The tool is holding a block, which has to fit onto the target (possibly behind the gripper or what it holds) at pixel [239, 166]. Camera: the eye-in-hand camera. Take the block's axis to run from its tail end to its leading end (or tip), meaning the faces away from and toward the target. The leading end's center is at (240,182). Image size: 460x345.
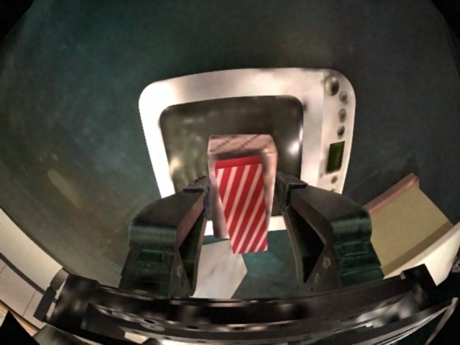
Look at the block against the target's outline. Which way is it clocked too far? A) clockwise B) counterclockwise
A

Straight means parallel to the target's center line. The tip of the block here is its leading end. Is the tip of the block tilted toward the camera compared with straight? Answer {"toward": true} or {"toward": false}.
{"toward": true}

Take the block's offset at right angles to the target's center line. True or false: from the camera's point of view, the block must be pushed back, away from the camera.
True

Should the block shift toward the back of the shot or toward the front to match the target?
Toward the back

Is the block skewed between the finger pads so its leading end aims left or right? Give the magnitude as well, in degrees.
left, 0.4°

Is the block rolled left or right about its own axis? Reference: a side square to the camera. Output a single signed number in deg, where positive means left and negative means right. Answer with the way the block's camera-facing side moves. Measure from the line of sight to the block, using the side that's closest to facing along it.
-4.7

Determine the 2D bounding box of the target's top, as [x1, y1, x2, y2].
[133, 67, 329, 236]

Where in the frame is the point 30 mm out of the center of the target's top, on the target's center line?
(241,185)

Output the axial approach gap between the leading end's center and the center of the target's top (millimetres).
36.6 mm

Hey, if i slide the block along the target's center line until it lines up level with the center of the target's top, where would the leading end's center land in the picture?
(238,158)

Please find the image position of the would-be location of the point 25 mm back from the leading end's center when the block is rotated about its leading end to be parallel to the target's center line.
(242,204)

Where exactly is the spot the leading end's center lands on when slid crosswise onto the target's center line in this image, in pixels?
(241,191)
